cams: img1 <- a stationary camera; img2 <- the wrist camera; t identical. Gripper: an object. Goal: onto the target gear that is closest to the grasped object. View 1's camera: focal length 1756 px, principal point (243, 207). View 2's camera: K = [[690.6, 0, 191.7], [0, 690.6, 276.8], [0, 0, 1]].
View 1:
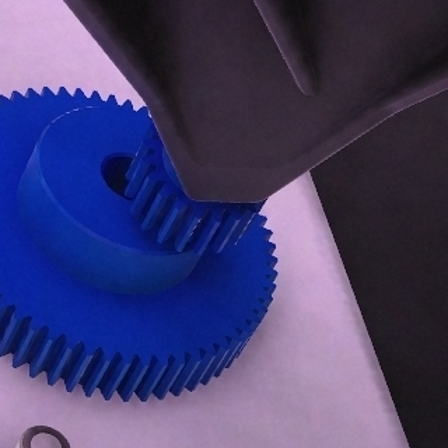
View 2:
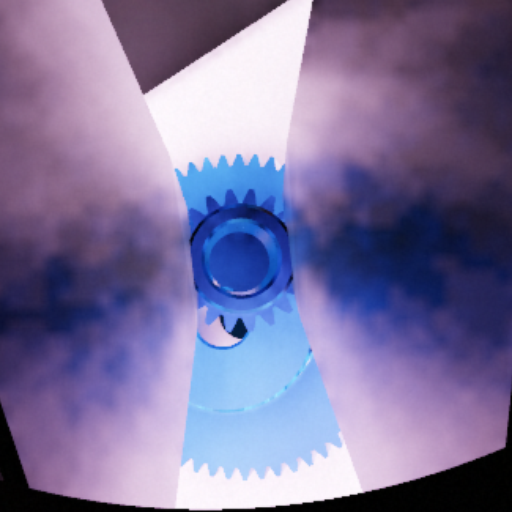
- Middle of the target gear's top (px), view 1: (131, 176)
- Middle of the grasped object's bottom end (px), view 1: (189, 196)
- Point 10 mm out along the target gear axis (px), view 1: (153, 136)
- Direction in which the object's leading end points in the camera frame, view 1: [-0.32, 0.52, 0.80]
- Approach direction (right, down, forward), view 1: [-0.38, 0.65, 0.65]
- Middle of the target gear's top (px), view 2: (221, 318)
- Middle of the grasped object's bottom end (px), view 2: (239, 262)
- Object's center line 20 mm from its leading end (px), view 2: (241, 258)
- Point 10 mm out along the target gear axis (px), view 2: (208, 320)
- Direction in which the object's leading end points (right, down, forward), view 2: [0.05, 0.00, 1.00]
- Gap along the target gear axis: 5.2 mm
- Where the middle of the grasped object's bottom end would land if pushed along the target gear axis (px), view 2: (244, 263)
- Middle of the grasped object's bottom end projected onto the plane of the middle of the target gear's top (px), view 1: (178, 217)
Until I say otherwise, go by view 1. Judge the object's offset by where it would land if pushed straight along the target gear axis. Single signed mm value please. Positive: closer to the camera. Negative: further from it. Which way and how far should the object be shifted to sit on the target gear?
-3.4
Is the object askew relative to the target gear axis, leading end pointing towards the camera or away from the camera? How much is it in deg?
Away, 12 degrees
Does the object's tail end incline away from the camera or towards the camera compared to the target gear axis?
Towards
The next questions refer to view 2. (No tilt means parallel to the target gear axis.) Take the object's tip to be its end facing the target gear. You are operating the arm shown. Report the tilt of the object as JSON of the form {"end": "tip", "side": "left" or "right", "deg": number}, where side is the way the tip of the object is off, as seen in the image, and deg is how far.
{"end": "tip", "side": "left", "deg": 12}
